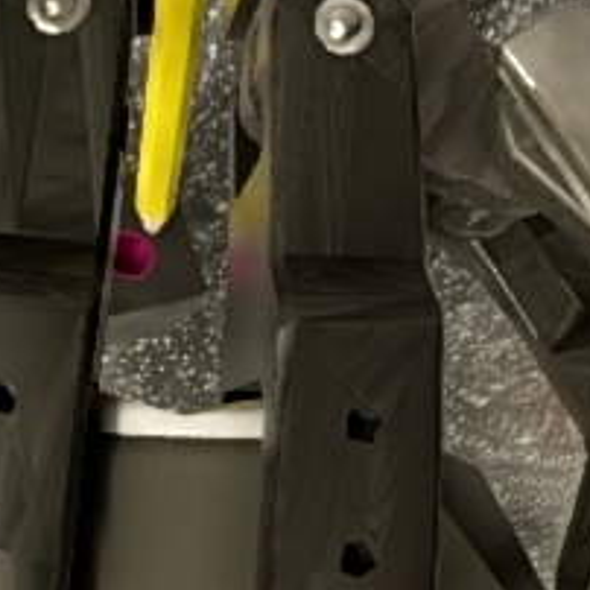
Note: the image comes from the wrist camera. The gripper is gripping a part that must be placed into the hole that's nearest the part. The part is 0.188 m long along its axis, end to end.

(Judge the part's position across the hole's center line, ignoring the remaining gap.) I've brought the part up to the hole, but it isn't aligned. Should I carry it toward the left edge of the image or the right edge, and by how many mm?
The left edge, 3 mm
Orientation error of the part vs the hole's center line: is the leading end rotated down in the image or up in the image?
Down
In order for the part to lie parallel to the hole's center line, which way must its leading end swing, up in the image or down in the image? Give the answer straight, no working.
Up
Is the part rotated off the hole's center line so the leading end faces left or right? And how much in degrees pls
Right, 12 deg
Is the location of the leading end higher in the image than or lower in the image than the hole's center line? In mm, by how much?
Higher, 2 mm
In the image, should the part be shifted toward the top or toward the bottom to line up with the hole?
Toward the bottom
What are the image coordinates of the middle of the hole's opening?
(129, 255)
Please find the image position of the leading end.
(151, 236)
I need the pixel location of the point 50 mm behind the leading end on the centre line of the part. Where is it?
(170, 83)
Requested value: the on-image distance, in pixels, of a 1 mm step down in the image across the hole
4.6
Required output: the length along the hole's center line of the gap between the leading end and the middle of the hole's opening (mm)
6 mm
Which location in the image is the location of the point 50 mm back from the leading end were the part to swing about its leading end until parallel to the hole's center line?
(237, 117)
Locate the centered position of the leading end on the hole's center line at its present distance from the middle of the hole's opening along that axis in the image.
(136, 244)
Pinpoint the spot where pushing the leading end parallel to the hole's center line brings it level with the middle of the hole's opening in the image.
(143, 247)
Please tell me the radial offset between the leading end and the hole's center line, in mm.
4 mm
